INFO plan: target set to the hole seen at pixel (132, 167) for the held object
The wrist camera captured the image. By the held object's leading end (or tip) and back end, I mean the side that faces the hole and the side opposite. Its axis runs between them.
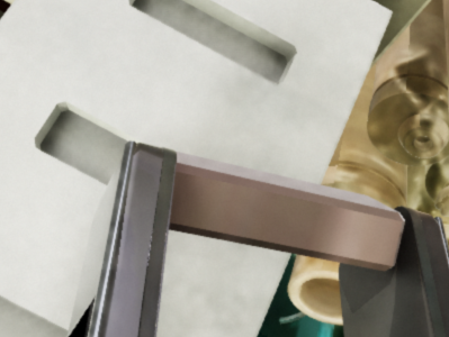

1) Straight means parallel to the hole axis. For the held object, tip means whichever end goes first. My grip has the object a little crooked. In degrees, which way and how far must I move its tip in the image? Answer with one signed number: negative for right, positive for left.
-5°
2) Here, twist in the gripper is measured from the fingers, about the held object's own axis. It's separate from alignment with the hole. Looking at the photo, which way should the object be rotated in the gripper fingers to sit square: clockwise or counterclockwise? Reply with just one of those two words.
clockwise
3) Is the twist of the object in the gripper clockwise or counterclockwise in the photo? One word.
counterclockwise
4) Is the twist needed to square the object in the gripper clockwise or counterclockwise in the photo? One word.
clockwise
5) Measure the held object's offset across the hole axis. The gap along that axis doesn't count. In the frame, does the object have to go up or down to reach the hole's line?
It has to go up in the frame.
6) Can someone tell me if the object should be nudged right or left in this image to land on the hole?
It should be nudged left.
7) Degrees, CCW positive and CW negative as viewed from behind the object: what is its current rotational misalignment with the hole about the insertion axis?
15°
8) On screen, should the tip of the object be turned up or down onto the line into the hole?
down
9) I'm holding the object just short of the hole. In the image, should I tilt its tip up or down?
Down
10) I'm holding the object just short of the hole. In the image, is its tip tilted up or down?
Up
